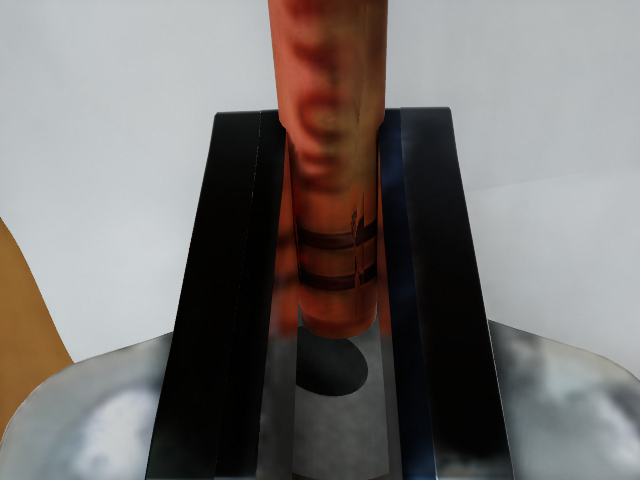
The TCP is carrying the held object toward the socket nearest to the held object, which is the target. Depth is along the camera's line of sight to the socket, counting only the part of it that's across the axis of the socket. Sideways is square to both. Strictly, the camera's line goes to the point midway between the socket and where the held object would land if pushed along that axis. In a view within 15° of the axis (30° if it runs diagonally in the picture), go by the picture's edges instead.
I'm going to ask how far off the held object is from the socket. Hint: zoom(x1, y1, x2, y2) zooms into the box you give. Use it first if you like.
zoom(190, 80, 560, 450)
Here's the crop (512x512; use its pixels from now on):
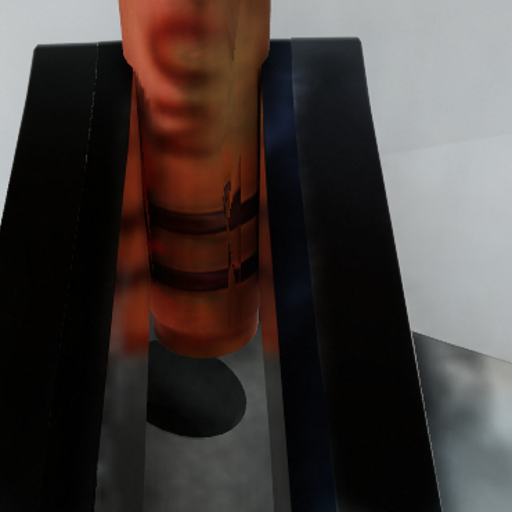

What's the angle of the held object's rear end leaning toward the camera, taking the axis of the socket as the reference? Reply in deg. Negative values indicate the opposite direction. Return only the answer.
+9

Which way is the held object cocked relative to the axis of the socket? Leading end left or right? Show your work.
Leading end at (205, 327)
30 mm back along its center line: (194, 49)
If it were straight, that would be at (346, 62)
The difference has a component of 137.3 px left
At about 14.37 px/mm, that's 137.3 / 14.37 = 9.6 mm
Its rear end leans asin(9.6 / 30) = 19° that way, so its leading end points right
So: right

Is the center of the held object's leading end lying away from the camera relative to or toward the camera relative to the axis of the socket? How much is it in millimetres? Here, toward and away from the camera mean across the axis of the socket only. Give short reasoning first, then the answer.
Leading end at (205, 327), socket at (181, 387)
Gap along the axis ≈ 6.4 mm
Pushed straight in, it lands at (183, 369)
Its miss has a component of 16.2 px away from the camera
Scale that way ≈ 8.05 px/mm
Offset = 16.2 / 8.05 = 2.0 mm
So: 2.0 mm away
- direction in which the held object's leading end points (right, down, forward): [0.04, 0.71, 0.70]
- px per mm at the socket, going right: 10.7
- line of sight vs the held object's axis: 39 degrees
